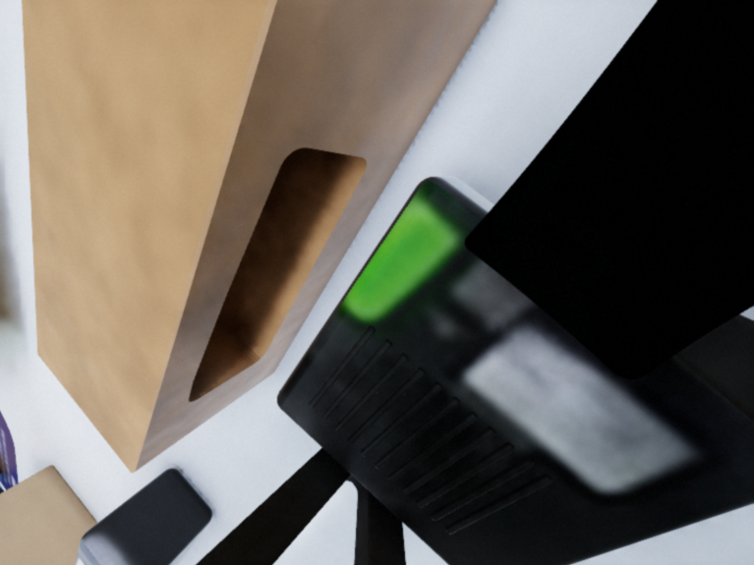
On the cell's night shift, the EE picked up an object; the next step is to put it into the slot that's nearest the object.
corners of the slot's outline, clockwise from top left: [285, 143], [371, 159], [262, 358], [182, 408]
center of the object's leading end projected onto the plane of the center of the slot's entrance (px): [303, 257]
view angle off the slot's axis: 67 degrees
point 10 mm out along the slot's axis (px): [297, 320]
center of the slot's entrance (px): [269, 294]
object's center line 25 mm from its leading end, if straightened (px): [429, 370]
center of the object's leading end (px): [349, 298]
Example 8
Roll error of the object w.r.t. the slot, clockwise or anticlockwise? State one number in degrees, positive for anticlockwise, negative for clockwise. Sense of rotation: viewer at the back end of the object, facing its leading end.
0
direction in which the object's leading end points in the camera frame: [-0.77, -0.63, 0.12]
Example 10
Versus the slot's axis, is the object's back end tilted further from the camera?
yes
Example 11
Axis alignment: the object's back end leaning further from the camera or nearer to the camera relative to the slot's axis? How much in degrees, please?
3 degrees further
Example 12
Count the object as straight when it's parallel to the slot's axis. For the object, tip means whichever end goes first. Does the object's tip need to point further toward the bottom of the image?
No
